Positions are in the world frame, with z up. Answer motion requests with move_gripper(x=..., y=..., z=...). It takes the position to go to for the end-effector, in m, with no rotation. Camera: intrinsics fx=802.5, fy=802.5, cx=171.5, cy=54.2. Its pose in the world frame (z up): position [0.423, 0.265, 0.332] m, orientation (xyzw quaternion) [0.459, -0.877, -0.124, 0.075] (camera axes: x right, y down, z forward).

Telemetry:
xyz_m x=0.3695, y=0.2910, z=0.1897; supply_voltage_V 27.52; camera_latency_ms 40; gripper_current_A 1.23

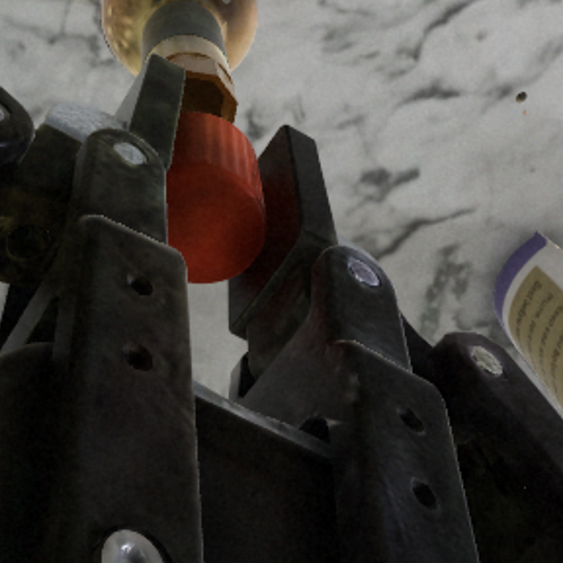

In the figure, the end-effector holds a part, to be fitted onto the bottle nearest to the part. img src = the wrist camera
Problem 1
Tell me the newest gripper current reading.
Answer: 1.23 A
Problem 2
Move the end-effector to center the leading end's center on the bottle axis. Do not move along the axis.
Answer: move_gripper(x=0.3724, y=0.2890, z=0.1897)
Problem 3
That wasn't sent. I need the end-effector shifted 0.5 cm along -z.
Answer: move_gripper(x=0.3695, y=0.2910, z=0.1847)
